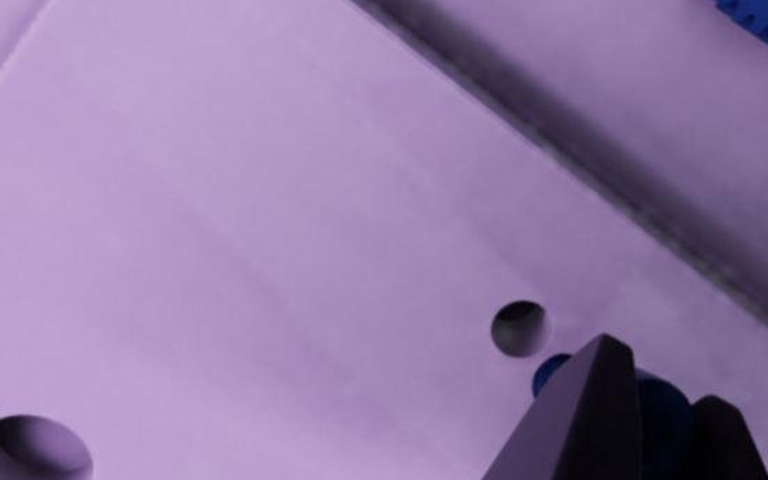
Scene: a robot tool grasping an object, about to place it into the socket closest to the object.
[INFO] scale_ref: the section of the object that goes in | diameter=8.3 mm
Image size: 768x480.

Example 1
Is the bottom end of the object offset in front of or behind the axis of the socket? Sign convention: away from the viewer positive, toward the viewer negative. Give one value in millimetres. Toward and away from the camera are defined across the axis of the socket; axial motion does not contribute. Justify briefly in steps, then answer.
Leading end at (560, 383), socket at (522, 329)
Gap along the axis ≈ 22.3 mm
Pushed straight in, it lands at (537, 317)
Its miss has a component of 6.9 px toward the viewer
Scale that way ≈ 6.19 px/mm
Offset = 6.9 / 6.19 = 1.1 mm
Answer: -1.1
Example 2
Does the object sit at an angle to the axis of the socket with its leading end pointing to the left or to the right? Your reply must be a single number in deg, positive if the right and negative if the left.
-14
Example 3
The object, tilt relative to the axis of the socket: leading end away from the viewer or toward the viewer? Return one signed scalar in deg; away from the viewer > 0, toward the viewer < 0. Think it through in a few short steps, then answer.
Leading end at (560, 383)
20 mm back along its center line: (617, 416)
If it were straight, that would be at (586, 457)
The difference has a component of 24.3 px toward the viewer
At about 7.35 px/mm, that's 24.3 / 7.35 = 3.3 mm
Its tail end leans asin(3.3 / 20) = 9° that way, so its leading end points away from the viewer
Answer: 9
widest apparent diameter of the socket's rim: 61 px
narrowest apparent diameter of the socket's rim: 55 px
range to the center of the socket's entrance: 18.5 cm
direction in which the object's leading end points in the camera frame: [-0.38, -0.20, 0.90]
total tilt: 17°
